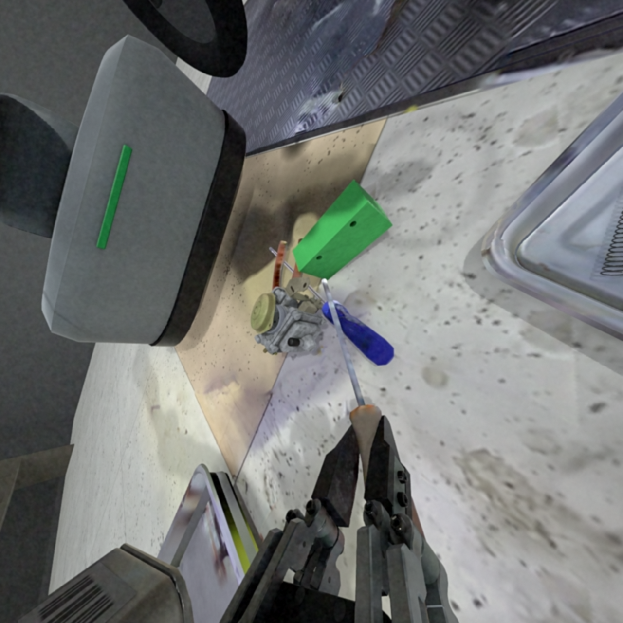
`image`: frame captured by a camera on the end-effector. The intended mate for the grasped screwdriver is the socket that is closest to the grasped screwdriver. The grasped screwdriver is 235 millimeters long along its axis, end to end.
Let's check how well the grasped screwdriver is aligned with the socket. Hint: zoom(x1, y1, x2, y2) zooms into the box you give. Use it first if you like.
zoom(290, 220, 390, 320)
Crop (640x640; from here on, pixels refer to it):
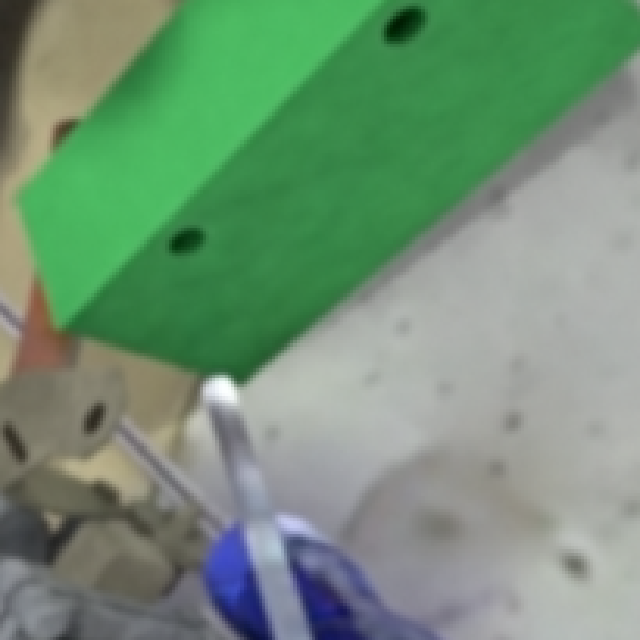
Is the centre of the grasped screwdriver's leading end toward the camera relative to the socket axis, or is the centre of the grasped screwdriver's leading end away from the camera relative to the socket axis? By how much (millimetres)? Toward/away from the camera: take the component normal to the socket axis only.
away, 8 mm
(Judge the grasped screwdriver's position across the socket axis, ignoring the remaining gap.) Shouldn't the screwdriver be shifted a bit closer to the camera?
Yes
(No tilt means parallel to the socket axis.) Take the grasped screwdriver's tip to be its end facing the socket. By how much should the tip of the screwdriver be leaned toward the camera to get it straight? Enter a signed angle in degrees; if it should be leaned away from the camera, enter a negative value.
9°
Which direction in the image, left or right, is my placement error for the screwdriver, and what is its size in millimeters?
Left, 4 mm
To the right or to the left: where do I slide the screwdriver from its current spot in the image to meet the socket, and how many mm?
To the right, 4 mm
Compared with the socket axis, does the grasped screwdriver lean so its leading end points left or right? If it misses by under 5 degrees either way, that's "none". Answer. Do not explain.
none
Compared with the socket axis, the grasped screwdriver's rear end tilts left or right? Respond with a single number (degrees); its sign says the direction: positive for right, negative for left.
-4
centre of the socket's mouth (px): (186, 241)
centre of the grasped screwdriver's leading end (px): (216, 384)
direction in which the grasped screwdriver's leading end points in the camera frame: [-0.17, -0.83, 0.53]
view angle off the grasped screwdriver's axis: 50 degrees
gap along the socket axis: 26 mm
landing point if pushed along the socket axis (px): (175, 275)
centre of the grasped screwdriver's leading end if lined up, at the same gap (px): (229, 353)
